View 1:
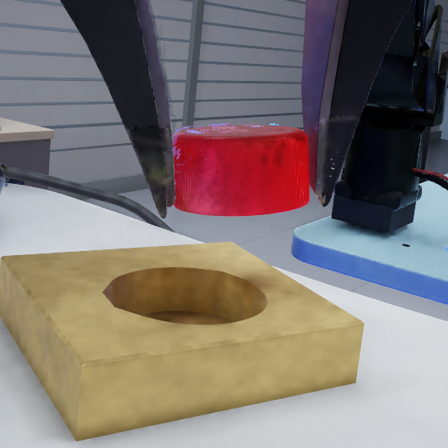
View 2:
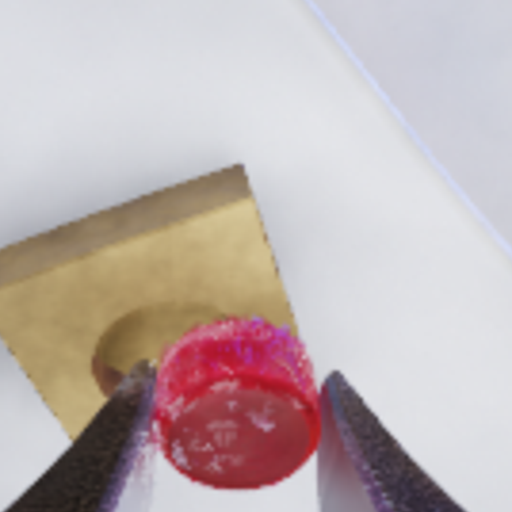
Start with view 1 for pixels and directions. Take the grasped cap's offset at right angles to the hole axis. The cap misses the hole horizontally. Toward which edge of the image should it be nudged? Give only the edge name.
left
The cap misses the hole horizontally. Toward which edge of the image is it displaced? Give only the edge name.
right
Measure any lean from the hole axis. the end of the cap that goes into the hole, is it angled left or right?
right
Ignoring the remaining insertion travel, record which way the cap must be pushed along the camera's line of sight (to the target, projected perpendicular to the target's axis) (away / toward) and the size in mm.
Toward, 13.6 mm
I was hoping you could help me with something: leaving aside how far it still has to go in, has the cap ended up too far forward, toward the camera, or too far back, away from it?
back
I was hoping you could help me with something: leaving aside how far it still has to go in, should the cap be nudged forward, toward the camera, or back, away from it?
forward
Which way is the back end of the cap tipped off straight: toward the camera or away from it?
The back end is tipped away from the camera.
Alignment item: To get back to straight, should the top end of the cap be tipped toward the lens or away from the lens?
The top end should be tipped 2° toward the lens.
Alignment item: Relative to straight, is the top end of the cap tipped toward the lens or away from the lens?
The top end is tipped 2° away from the lens.
